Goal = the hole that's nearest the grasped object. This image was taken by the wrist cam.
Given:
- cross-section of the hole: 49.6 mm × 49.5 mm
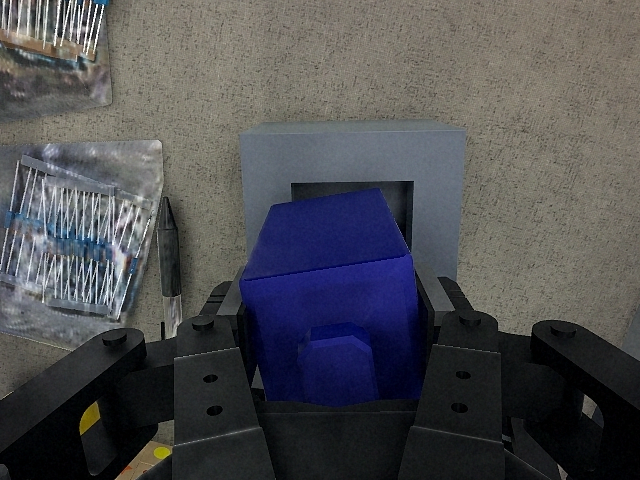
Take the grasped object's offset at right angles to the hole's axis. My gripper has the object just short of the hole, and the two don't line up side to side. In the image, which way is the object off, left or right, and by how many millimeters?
Left, 8.0 mm
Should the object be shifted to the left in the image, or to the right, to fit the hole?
It should be shifted to the right.
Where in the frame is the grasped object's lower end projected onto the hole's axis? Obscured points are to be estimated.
(352, 242)
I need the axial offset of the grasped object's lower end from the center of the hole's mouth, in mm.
2.4
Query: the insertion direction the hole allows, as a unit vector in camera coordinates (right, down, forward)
[0.01, -0.29, 0.96]
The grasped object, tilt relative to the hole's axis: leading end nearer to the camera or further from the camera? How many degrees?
2° nearer
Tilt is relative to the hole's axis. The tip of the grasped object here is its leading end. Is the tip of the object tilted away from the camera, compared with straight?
No
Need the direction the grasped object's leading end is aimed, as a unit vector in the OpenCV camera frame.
[0.01, -0.32, 0.95]
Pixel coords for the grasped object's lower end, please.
(333, 247)
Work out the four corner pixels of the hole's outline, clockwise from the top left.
(290, 182), (414, 180), (410, 294), (294, 296)
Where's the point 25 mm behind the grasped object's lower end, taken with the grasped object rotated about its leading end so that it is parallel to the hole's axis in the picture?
(334, 268)
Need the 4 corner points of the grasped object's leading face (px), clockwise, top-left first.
(270, 204), (380, 186), (394, 288), (290, 304)
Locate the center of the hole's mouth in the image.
(352, 240)
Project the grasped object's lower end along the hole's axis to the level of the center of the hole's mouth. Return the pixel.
(333, 245)
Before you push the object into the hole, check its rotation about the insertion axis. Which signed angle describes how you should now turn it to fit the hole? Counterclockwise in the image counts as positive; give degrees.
-8°
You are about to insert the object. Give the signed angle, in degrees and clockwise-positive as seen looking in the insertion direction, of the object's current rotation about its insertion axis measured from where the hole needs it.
-8°
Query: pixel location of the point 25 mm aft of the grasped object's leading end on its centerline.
(334, 270)
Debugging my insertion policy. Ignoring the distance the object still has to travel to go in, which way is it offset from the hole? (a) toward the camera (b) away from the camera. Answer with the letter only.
b
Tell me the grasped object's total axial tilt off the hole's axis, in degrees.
2
